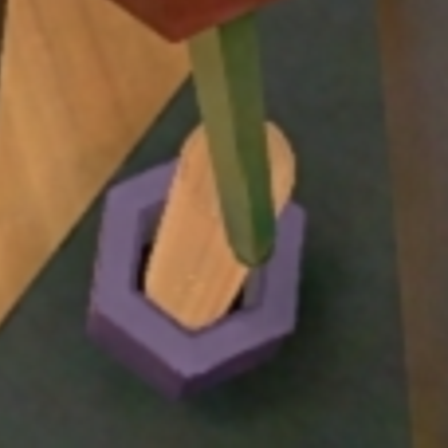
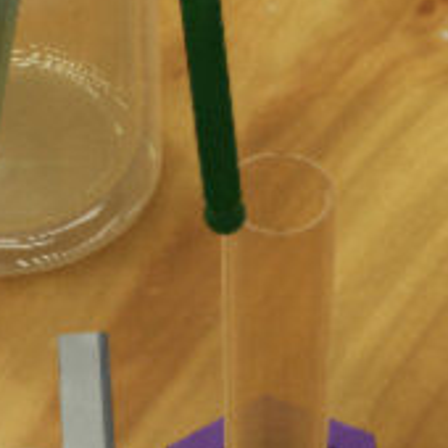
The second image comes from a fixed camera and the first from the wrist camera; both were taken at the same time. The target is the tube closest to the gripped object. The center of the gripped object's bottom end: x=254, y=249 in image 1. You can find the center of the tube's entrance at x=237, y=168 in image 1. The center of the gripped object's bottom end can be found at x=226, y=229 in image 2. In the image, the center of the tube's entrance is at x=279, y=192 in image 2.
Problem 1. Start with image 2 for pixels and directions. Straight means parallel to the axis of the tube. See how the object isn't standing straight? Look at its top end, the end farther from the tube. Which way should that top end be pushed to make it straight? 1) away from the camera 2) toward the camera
2
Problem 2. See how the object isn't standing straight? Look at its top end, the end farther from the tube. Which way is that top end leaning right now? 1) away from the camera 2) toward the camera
1
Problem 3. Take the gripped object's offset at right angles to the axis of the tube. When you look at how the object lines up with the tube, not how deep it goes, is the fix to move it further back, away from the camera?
Yes
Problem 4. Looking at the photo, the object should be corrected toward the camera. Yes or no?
No
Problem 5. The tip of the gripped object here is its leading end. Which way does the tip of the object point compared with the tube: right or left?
Right
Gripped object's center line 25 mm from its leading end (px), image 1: x=246, y=202
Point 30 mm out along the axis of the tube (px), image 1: x=265, y=103
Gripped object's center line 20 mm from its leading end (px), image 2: x=209, y=85
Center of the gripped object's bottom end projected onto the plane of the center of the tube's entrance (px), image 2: x=226, y=242
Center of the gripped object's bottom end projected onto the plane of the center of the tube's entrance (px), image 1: x=252, y=253
